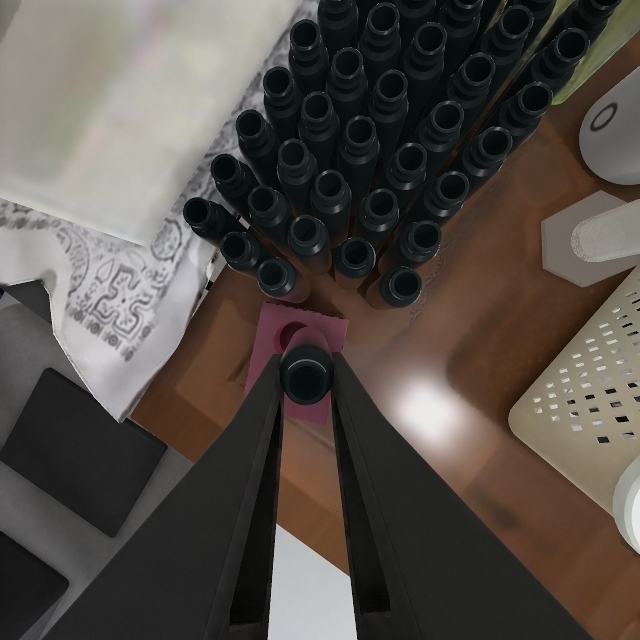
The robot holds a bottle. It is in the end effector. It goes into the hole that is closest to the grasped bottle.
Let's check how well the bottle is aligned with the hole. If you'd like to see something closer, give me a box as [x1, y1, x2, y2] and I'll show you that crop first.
[260, 300, 390, 430]
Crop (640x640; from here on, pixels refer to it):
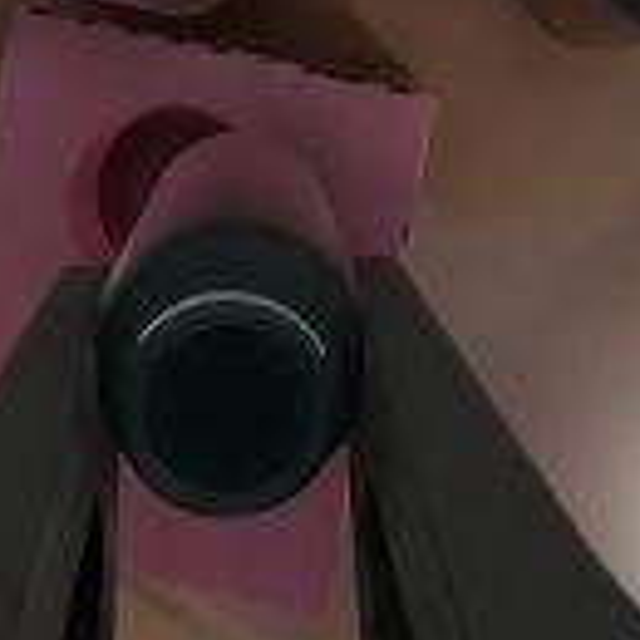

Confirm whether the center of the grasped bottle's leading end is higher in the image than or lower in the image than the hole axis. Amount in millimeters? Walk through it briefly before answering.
Leading end at [239, 218], hole at [168, 208]
Gap along the axis ≈ 3.0 mm
Pushed straight in, it lands at [242, 214]
Its miss has a component of 6.2 px toward the bottom of the picture
Scale that way ≈ 9.04 px/mm
Offset = 6.2 / 9.04 = 0.7 mm
Final answer: Lower, 0.7 mm

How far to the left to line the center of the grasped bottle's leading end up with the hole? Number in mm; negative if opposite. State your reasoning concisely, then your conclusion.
Leading end at [239, 218], hole at [168, 208]
Gap along the axis ≈ 3.0 mm
Pushed straight in, it lands at [242, 214]
Its miss has a component of 74.2 px to the right
Scale that way ≈ 8.99 px/mm
Offset = 74.2 / 8.99 = 8.3 mm
Final answer: 8.3

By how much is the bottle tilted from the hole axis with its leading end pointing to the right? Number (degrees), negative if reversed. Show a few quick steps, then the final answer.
Leading end at [239, 218]
50 mm back along its center line: [231, 345]
If it were straight, that would be at [147, 307]
The difference has a component of 83.0 px to the right
At about 14.81 px/mm, that's 83.0 / 14.81 = 5.6 mm
Its rear end leans asin(5.6 / 50) = 6° that way, so its leading end points to the left
Final answer: -6

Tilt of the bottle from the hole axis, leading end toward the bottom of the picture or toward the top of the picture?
Up

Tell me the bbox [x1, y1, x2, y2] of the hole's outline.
[66, 104, 271, 310]

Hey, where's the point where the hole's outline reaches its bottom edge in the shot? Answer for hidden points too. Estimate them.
[168, 311]

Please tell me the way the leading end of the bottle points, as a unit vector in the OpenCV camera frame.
[-0.04, -0.07, 1.00]
